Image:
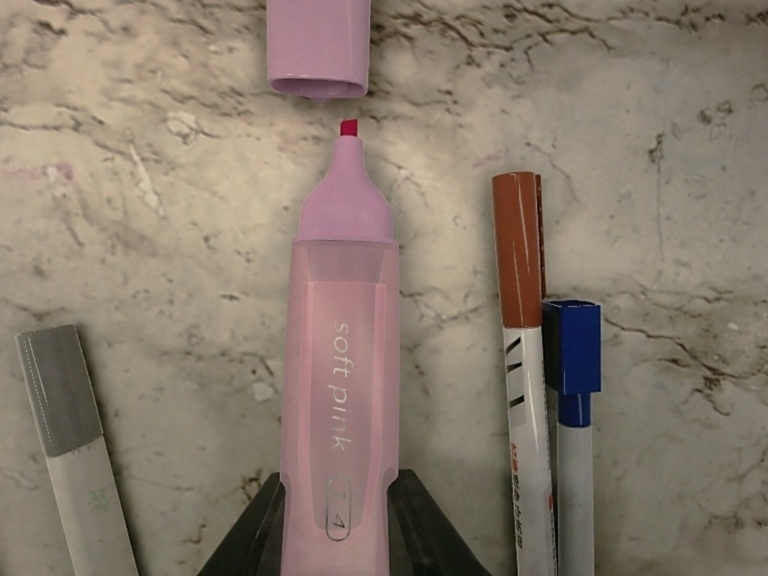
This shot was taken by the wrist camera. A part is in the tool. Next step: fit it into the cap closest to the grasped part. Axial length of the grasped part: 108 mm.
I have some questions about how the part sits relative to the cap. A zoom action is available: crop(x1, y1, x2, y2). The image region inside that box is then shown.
crop(190, 30, 470, 310)
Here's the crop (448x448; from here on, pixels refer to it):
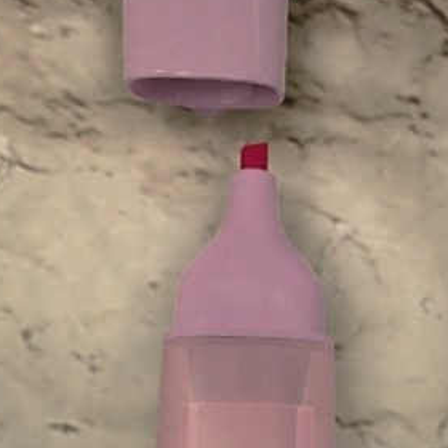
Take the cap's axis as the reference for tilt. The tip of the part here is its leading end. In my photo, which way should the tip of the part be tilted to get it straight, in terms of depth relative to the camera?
Toward the camera
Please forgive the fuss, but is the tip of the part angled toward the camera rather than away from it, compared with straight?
No
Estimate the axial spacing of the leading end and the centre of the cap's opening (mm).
7.2 mm
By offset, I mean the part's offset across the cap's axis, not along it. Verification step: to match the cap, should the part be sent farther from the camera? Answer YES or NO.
YES
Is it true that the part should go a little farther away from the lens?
Yes
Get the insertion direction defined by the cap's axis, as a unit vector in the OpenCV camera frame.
[0.03, -0.99, -0.11]
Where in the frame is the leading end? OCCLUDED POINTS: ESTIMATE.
(254, 141)
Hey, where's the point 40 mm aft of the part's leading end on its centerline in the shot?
(247, 404)
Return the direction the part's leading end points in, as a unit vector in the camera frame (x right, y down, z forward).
[0.02, -1.00, 0.10]
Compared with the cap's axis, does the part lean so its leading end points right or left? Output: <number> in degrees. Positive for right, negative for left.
+1
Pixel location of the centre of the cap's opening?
(206, 93)
